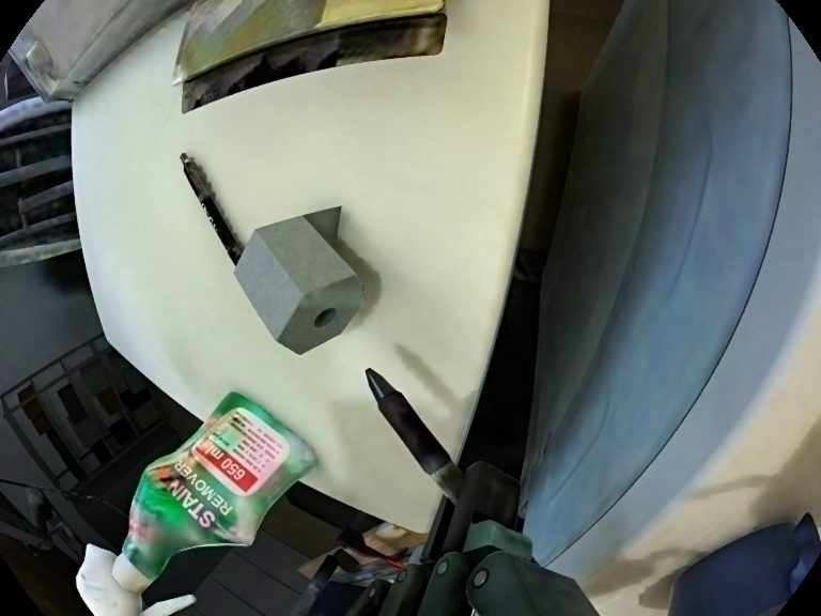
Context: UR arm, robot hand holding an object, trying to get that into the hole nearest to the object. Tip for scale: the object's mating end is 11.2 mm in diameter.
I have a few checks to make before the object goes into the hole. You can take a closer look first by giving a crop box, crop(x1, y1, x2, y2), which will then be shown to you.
crop(270, 270, 450, 450)
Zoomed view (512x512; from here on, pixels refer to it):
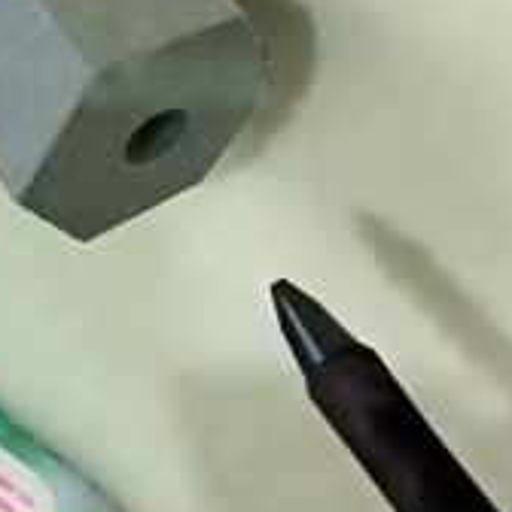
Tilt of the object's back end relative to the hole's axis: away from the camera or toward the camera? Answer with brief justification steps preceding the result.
If it were straight, the object would be seen about 74° from end-on
It's seen about 70° from end-on
Its back end leans 74 - 70 = 4° toward the camera, so its leading end points away from the camera
Answer: toward
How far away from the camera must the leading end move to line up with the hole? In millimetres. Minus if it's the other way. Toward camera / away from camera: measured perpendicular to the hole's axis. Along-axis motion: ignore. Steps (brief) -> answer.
Leading end at (277, 283), hole at (156, 137)
Gap along the axis ≈ 30.2 mm
Pushed straight in, it lands at (156, 137)
Its miss has a component of 0.3 px away from the camera
Scale that way ≈ 2.99 px/mm
Offset = 0.3 / 2.99 = 0.1 mm
Answer: -0.1
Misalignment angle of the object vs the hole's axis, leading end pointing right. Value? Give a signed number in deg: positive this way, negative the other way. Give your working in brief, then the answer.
Leading end at (277, 283)
30 mm back along its center line: (400, 454)
If it were straight, that would be at (417, 442)
The difference has a component of 21.0 px left
At about 7.4 px/mm, that's 21.0 / 7.4 = 2.8 mm
Its back end leans asin(2.8 / 30) = 5° that way, so its leading end points right
Answer: 5
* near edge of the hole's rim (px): (144, 122)
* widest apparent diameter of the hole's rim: 76 px
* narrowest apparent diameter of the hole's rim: 35 px
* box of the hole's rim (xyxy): [124, 108, 187, 164]
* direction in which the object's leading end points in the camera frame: [-0.58, -0.70, 0.41]
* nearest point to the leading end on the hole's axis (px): (277, 283)
